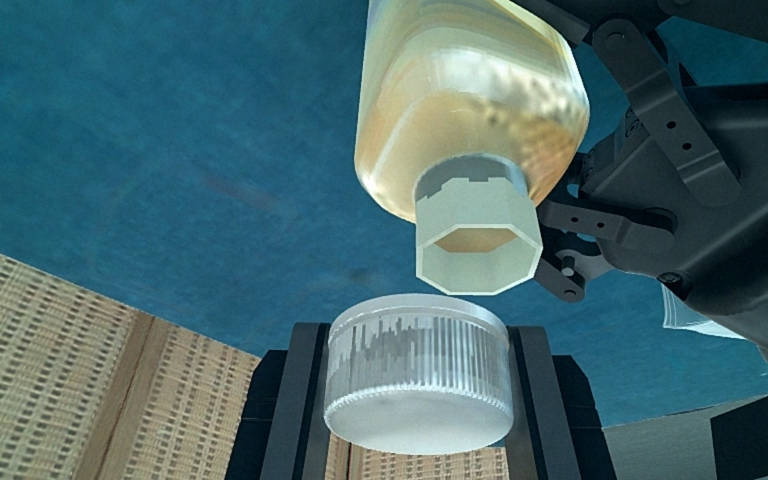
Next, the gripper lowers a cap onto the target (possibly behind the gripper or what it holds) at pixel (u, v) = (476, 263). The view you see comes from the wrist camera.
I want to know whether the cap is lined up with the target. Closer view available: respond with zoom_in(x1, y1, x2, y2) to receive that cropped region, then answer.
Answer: zoom_in(170, 60, 590, 480)
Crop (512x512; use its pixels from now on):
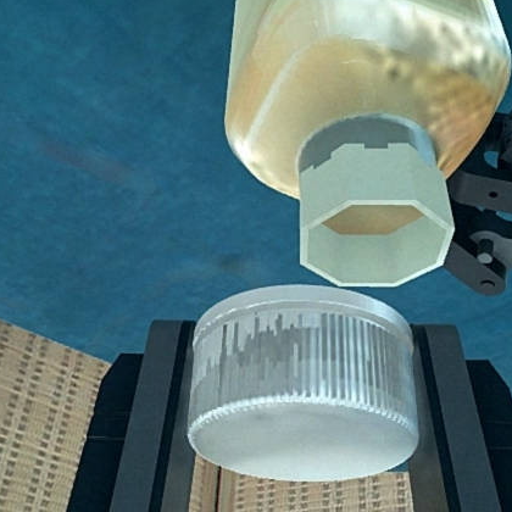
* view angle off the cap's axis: 62°
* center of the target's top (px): [373, 247]
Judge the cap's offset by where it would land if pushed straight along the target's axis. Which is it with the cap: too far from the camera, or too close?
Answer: Too close to the camera, 6 mm.
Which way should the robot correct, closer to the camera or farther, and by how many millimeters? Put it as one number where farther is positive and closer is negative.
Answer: +6 mm
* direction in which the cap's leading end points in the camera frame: [0.04, -0.78, 0.63]
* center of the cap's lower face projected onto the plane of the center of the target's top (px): [301, 233]
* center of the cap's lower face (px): [301, 342]
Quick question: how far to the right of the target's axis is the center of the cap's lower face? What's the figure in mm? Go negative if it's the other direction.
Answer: -14
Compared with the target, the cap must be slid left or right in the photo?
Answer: Right
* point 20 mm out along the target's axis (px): [381, 339]
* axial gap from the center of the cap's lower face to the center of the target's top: 23 mm
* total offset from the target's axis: 15 mm
